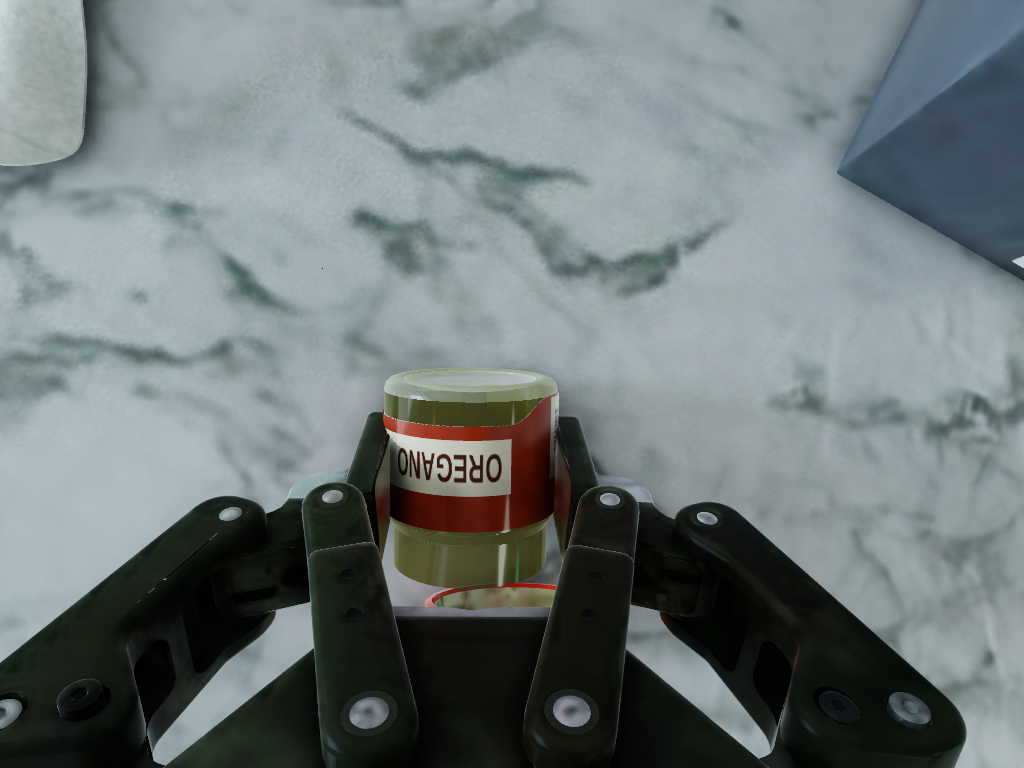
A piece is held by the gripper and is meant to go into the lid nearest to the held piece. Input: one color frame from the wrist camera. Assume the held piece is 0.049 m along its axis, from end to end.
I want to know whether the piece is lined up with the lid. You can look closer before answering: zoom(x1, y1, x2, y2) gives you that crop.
zoom(310, 260, 750, 700)
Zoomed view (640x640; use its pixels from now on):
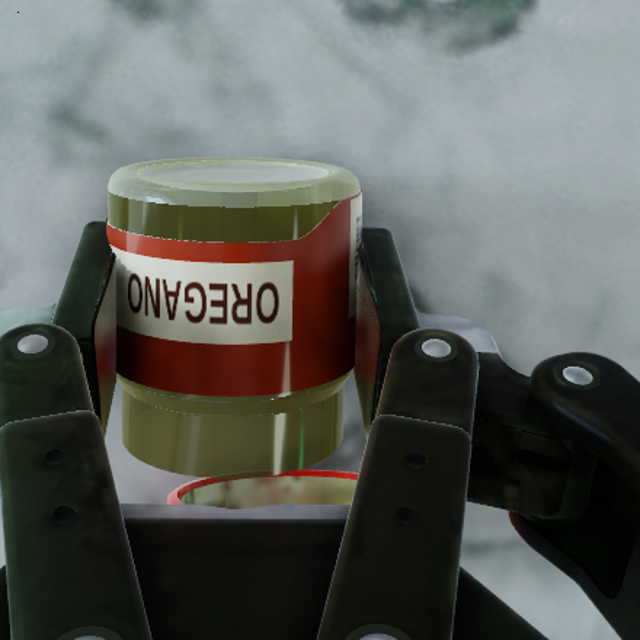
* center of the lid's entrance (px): [291, 492]
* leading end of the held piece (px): [233, 432]
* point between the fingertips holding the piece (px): [234, 265]
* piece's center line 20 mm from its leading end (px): [233, 325]
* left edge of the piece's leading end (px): [122, 432]
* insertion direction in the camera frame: [0.01, 0.99, -0.10]
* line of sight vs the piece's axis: 68°
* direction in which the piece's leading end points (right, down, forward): [-0.01, 0.99, 0.14]
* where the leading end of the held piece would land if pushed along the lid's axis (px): [233, 487]
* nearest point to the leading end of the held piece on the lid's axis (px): [291, 435]
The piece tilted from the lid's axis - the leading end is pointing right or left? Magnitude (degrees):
1° left
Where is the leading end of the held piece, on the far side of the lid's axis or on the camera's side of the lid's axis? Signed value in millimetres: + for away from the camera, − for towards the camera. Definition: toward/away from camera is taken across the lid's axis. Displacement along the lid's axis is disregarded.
5
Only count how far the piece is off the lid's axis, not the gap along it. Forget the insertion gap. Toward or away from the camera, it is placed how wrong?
Too far away from the camera
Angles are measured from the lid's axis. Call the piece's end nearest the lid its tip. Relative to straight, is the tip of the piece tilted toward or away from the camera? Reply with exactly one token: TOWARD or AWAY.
AWAY
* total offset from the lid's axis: 12 mm
